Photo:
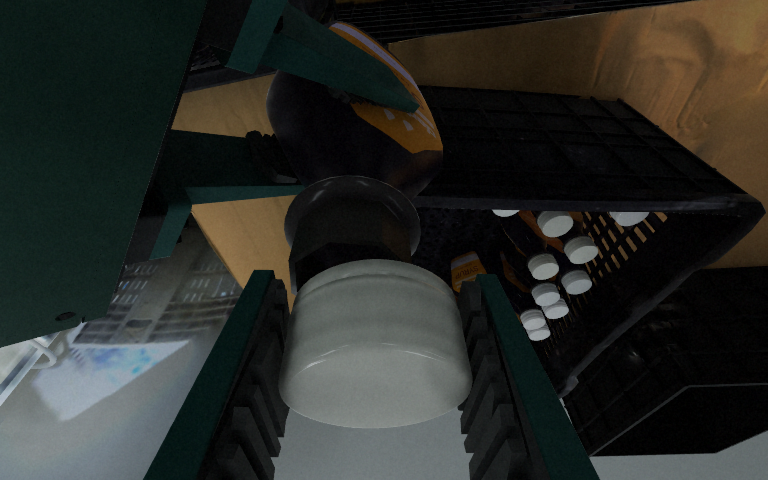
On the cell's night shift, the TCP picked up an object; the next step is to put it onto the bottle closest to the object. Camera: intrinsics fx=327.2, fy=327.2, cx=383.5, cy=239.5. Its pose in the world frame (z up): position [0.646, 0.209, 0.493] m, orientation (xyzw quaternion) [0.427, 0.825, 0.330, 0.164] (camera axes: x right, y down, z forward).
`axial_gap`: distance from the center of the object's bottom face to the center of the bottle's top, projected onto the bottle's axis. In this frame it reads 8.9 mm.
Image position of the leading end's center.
(375, 313)
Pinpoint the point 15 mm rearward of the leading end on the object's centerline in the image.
(376, 377)
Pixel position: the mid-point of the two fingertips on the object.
(375, 312)
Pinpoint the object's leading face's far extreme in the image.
(371, 353)
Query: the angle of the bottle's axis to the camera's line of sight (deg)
51°
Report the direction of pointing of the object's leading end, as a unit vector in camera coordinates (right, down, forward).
[-0.03, -0.68, 0.73]
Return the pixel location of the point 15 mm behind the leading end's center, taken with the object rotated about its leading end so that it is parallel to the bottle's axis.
(374, 378)
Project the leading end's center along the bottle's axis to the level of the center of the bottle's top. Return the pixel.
(375, 283)
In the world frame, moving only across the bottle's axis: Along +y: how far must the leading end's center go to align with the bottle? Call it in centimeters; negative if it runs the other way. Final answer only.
-0.5
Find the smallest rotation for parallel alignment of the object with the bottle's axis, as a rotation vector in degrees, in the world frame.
[0, 1, 0]
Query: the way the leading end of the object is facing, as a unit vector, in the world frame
[0.02, -0.01, -1.00]
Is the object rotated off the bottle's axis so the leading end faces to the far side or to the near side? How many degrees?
Far side, 1°
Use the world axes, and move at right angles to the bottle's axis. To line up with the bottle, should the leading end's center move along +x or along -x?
+x
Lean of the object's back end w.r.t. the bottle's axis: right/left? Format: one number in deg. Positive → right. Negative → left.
1
